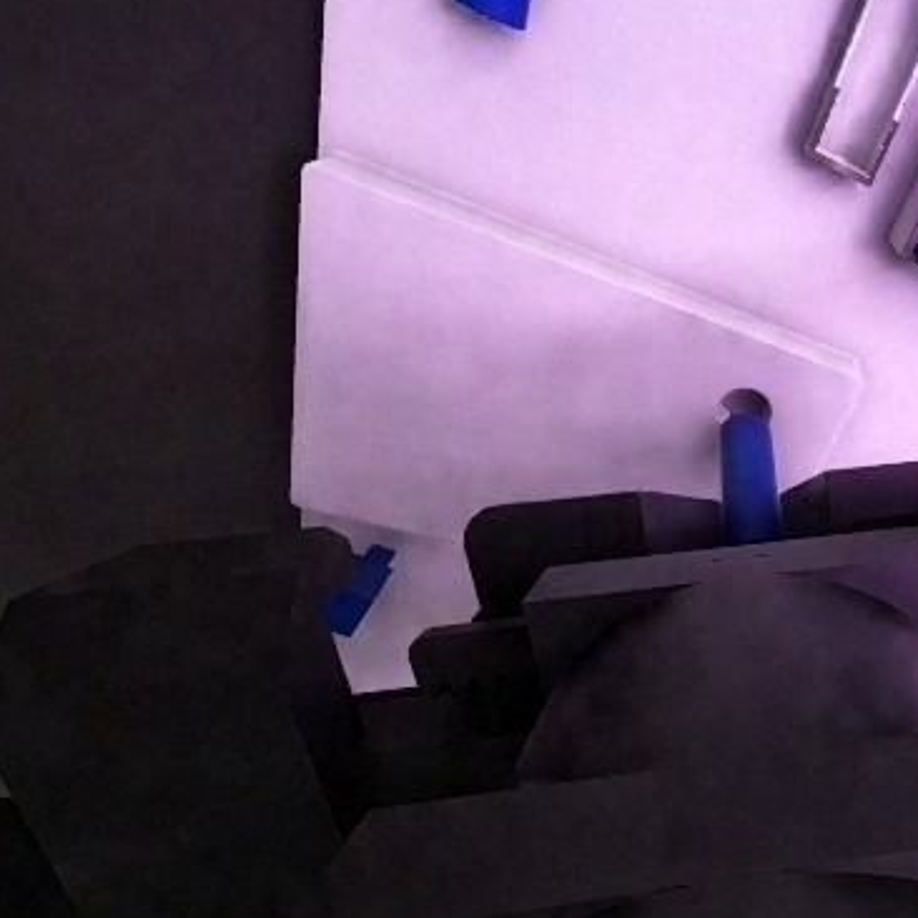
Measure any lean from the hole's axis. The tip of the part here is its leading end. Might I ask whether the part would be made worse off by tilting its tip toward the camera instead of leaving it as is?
Yes
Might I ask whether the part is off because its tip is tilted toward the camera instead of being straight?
Yes
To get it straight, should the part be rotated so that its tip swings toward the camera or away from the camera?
Away from the camera
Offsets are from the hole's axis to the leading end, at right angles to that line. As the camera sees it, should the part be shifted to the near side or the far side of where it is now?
the near side
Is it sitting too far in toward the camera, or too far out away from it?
Too far out away from it
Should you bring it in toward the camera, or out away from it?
In toward the camera
